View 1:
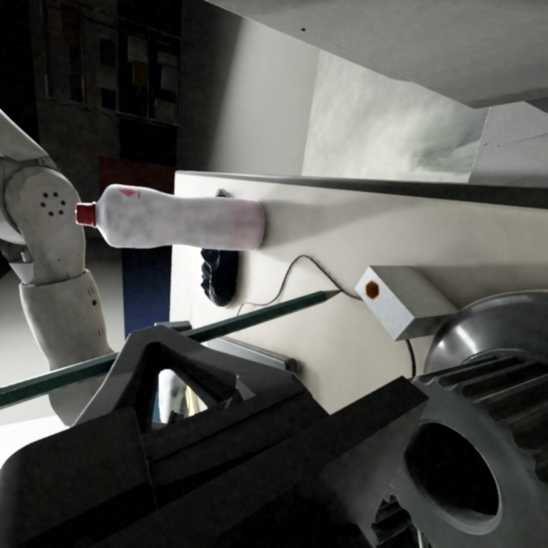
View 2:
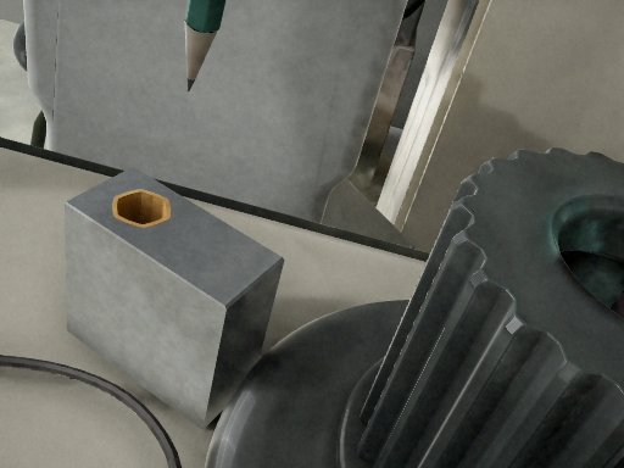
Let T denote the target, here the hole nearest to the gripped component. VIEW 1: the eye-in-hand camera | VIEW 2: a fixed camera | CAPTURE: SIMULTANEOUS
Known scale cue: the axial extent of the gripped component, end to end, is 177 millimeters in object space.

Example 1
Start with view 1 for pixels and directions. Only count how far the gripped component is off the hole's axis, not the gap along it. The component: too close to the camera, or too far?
Too close

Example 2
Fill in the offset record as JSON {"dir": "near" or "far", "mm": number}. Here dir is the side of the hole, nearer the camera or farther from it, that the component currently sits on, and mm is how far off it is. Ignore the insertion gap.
{"dir": "near", "mm": 8}

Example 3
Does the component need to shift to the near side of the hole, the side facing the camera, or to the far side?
far

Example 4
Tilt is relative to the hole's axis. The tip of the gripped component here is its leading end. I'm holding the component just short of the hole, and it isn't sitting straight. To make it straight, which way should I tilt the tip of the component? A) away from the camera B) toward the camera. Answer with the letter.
B

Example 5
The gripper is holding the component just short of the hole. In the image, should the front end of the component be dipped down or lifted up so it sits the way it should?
down

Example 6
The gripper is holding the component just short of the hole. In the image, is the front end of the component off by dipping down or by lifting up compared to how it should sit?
up

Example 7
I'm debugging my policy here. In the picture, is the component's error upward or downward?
Upward
